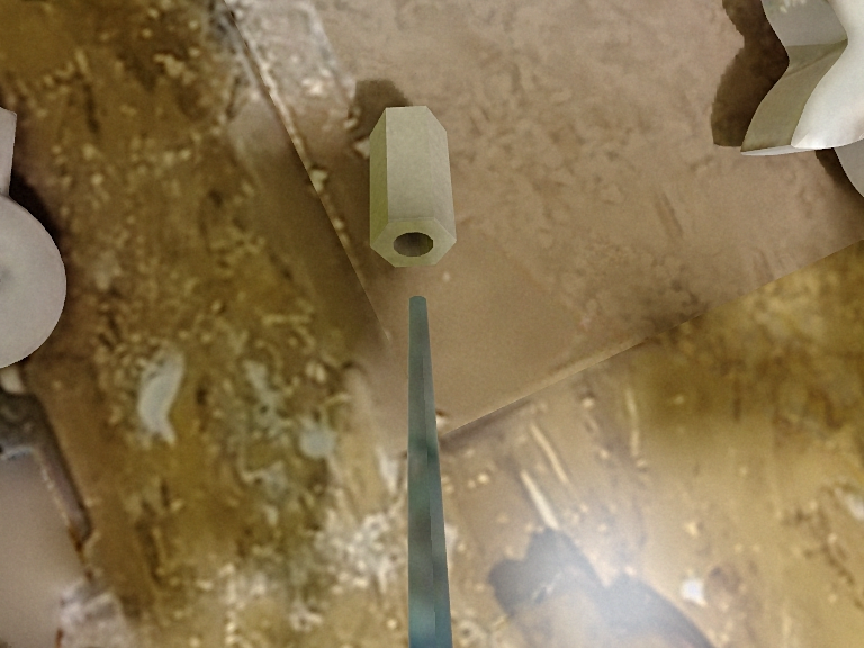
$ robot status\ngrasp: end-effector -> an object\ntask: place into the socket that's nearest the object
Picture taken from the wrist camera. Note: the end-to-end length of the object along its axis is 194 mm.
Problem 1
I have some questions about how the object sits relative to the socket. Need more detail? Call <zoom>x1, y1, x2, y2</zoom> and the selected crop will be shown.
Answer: <zoom>290, 210, 550, 470</zoom>
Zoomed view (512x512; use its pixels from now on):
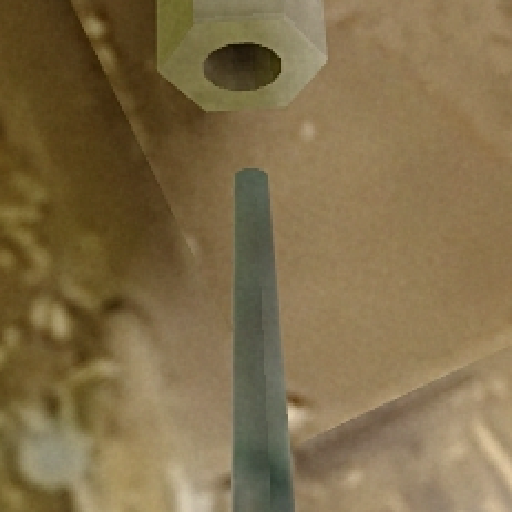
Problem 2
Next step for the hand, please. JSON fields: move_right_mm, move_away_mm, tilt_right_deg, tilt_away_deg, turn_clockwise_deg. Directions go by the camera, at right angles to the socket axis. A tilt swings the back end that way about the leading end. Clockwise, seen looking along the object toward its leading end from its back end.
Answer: {"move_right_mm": -0.3, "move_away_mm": -2.0, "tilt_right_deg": 0, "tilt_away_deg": 2, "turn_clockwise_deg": 0}
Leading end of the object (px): (250, 178)
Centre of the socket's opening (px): (242, 67)
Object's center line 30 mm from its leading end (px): (262, 476)
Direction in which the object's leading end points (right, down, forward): [-0.05, -0.85, 0.52]
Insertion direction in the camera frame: [-0.05, -0.87, 0.49]
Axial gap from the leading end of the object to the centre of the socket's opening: 12 mm
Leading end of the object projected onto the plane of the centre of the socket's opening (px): (245, 79)
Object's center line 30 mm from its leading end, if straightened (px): (265, 480)
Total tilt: 2°
